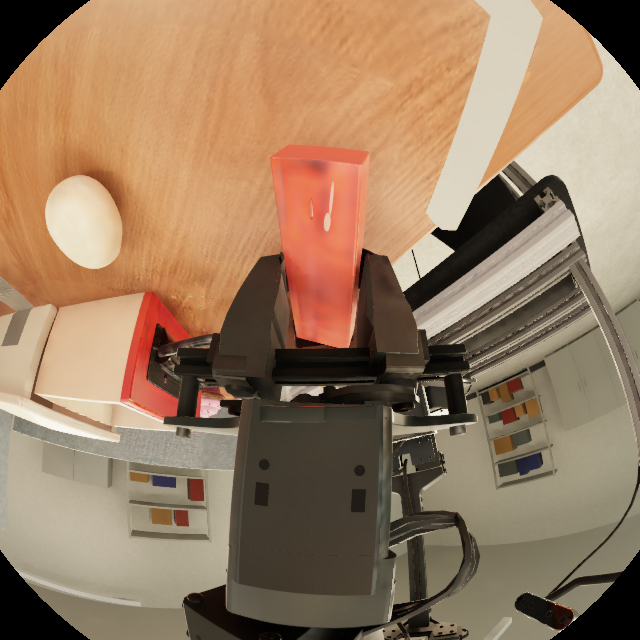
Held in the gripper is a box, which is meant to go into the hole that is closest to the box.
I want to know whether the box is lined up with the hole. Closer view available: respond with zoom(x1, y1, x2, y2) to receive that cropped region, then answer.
zoom(210, 150, 460, 400)
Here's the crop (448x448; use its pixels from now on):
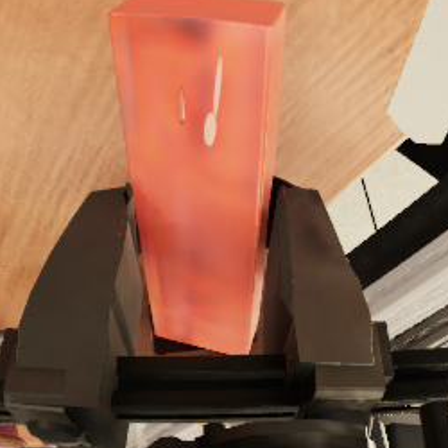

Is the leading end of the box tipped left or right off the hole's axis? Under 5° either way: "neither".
neither

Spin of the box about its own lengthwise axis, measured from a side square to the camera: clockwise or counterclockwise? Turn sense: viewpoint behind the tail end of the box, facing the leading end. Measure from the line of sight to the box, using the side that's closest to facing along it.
clockwise

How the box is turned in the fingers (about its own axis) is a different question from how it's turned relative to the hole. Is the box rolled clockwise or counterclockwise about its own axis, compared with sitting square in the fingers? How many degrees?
clockwise, 18°

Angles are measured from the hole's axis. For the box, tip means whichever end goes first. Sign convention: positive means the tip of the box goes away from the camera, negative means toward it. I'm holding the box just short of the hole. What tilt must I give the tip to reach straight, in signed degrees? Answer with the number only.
7

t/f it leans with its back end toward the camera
false

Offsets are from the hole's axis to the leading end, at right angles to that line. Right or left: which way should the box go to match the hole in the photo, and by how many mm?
Left, 2 mm

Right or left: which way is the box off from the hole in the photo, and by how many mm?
Right, 2 mm

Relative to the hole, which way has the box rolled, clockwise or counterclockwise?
clockwise

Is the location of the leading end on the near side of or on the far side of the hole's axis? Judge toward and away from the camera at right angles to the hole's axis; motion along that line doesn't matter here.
near side

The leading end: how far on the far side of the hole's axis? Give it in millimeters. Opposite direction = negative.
-3
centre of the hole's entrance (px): [201, 322]
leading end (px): [207, 328]
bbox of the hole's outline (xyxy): [147, 292, 257, 355]
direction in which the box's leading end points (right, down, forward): [0.01, 0.61, 0.80]
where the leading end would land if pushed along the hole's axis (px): [207, 331]
